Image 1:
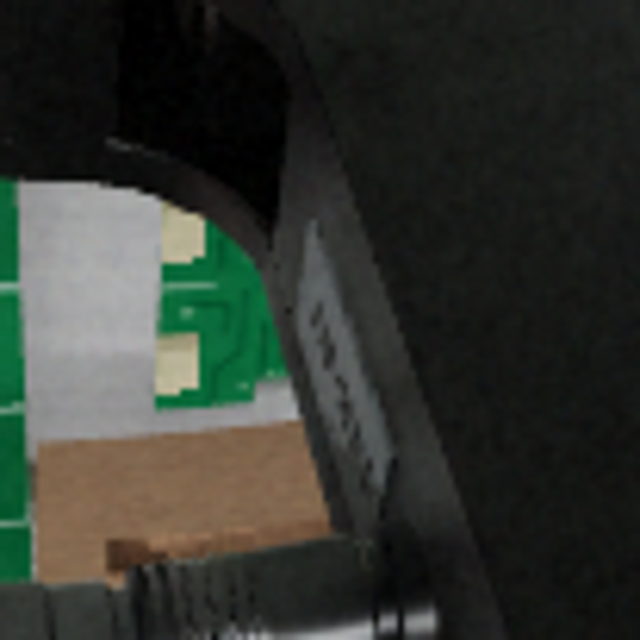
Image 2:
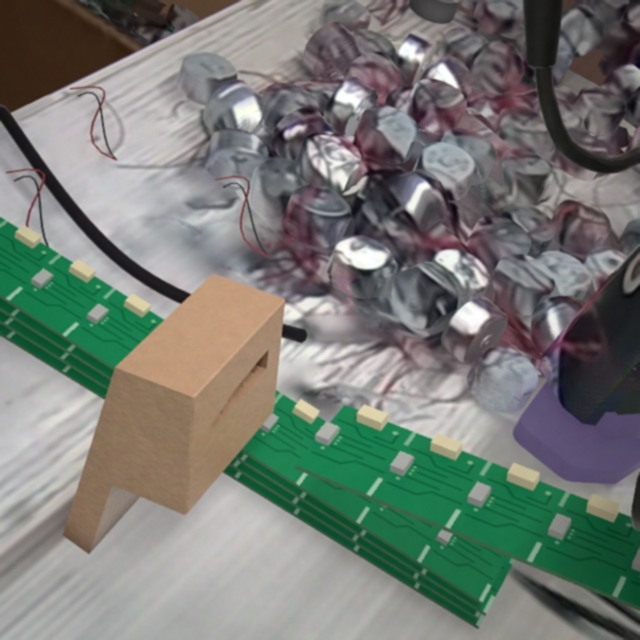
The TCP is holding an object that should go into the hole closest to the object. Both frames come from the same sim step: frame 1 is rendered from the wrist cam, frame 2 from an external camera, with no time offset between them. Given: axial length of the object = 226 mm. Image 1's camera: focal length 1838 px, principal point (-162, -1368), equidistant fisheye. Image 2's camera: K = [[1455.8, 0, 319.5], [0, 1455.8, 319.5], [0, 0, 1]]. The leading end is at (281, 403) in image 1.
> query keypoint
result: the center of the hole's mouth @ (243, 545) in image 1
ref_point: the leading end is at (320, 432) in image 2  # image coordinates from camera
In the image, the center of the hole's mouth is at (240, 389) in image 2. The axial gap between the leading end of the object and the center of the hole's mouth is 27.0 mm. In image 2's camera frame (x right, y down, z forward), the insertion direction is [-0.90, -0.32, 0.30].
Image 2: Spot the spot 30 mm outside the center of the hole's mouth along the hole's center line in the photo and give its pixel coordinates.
(336, 426)
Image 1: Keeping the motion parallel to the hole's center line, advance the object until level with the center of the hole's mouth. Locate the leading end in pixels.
(275, 537)
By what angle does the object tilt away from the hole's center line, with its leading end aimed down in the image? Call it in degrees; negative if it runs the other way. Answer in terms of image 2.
-1
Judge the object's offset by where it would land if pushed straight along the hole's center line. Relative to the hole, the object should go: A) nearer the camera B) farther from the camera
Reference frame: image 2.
B
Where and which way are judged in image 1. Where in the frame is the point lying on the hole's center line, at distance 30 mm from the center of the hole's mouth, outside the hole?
(249, 395)
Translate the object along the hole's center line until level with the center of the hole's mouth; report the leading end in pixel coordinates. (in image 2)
(233, 399)
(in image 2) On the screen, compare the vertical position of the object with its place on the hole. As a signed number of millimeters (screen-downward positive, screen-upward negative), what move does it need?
-3 mm
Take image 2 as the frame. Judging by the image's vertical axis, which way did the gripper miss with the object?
Down
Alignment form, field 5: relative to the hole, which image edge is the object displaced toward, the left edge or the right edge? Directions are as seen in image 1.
Right edge
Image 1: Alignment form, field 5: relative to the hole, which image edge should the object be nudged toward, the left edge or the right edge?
Left edge
